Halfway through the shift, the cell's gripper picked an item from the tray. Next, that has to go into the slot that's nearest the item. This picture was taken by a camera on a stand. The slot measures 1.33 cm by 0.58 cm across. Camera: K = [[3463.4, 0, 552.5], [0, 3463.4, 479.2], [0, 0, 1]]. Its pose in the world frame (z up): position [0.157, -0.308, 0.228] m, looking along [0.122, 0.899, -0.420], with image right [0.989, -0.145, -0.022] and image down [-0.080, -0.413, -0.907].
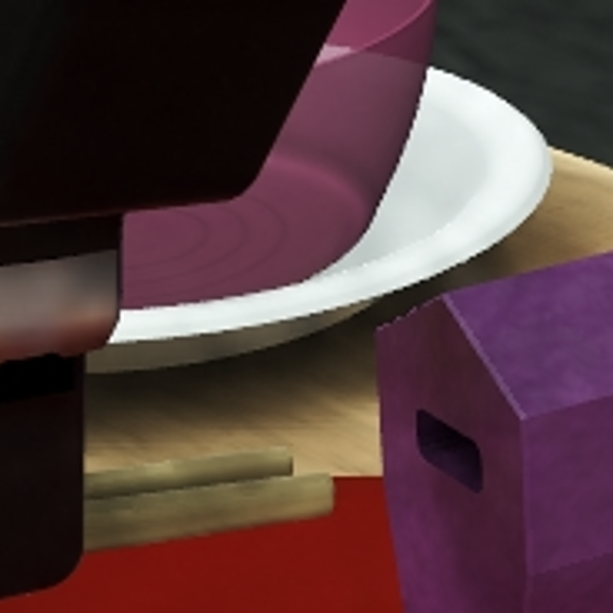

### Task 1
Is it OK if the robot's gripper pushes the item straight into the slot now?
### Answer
Not yet. Tilt the item's back end 6° toward the bottom of the picture and 6° away from the viewer, pivoting on its leading end. Move the item 0.9 mm toward the bottom of the picture and 4.9 mm away from the viewer. Then slide it straight in.
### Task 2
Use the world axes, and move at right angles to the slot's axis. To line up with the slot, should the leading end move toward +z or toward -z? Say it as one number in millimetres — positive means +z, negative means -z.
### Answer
-3.0
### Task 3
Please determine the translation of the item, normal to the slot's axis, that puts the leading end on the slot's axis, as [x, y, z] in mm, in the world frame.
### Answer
[-1.6, 3.6, -3.0]
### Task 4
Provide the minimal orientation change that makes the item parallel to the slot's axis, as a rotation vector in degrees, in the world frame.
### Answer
[3, -8, -3]
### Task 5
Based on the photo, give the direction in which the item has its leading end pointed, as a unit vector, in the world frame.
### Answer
[0.88, 0.44, -0.15]
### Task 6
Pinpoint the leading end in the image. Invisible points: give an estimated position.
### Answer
(305, 480)
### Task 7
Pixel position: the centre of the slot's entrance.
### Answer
(448, 450)
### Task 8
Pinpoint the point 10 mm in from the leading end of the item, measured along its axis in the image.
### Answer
(218, 493)
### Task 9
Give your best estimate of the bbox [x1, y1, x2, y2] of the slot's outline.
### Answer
[416, 408, 482, 492]
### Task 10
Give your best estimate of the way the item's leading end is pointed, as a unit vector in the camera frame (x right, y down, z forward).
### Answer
[0.81, -0.12, 0.57]
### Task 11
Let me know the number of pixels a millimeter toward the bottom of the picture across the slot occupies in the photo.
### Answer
9.7
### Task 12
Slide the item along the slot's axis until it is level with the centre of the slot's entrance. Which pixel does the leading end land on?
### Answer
(467, 436)
